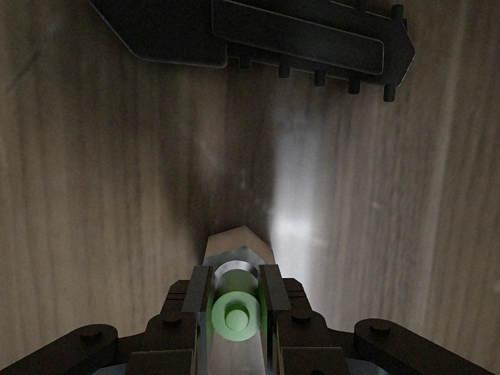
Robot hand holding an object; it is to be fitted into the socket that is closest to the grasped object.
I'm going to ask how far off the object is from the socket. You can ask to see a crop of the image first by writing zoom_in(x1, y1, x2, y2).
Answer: zoom_in(160, 220, 300, 360)
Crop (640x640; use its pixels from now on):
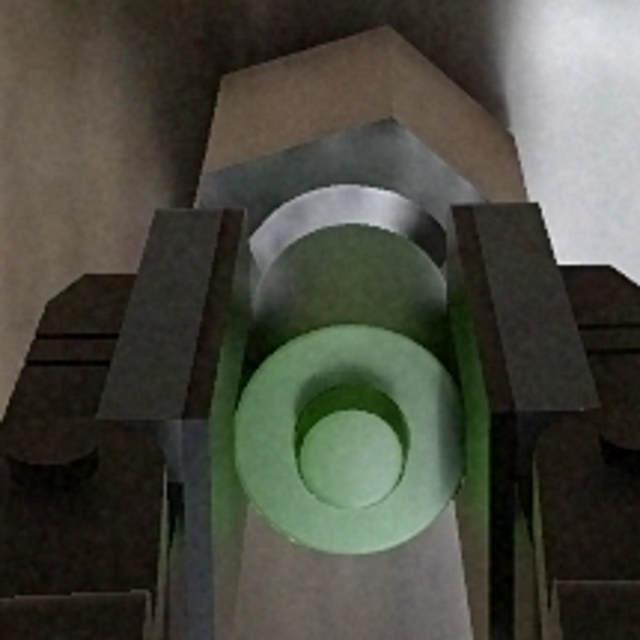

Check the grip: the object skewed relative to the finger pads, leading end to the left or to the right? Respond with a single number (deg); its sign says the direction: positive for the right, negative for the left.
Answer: 0

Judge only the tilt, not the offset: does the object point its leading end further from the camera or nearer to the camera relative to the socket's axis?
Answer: Further

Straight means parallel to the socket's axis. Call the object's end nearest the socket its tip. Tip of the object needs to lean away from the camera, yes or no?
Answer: No

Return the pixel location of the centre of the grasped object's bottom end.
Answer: (352,321)

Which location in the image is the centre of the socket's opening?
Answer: (350,295)

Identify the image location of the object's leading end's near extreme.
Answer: (352,222)

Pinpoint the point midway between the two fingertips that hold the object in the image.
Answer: (350,366)

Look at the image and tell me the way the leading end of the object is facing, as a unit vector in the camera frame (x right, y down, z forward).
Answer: [-0.03, -0.10, 0.99]

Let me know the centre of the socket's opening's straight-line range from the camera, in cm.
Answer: 17.1 cm

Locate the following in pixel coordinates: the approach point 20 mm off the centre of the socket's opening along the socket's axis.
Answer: (349,410)

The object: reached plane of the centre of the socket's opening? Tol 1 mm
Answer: No

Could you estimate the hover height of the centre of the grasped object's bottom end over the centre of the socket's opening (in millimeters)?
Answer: 4 mm

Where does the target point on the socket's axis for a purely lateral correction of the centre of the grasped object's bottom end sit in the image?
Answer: (350,316)

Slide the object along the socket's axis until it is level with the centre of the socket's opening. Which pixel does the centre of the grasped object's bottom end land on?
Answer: (352,300)
